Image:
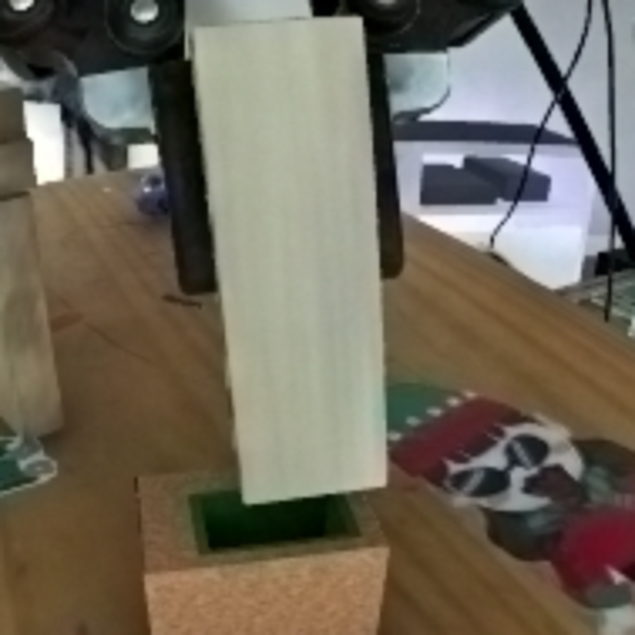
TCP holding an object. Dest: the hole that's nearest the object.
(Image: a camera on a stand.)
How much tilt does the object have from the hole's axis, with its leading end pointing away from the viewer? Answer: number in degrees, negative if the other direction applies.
-10
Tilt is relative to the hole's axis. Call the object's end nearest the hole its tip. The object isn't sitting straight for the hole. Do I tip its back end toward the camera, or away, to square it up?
Toward
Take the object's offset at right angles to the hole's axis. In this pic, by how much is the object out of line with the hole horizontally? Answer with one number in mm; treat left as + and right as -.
-6.5 mm
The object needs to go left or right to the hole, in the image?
Left
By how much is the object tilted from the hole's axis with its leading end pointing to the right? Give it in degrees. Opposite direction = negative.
+6
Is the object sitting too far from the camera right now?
No
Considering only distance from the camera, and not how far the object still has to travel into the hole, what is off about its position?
It is too close to the camera
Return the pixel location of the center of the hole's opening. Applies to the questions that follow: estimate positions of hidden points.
(272, 515)
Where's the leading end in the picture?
(309, 478)
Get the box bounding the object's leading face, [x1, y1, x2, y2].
[236, 453, 388, 507]
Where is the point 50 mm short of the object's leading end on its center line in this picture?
(286, 187)
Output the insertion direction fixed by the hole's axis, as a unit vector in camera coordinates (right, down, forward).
[0.01, 0.80, 0.60]
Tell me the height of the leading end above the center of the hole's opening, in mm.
12.1 mm
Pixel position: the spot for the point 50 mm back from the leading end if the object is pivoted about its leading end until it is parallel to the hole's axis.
(319, 196)
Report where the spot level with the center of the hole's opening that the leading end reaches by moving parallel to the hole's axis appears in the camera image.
(307, 531)
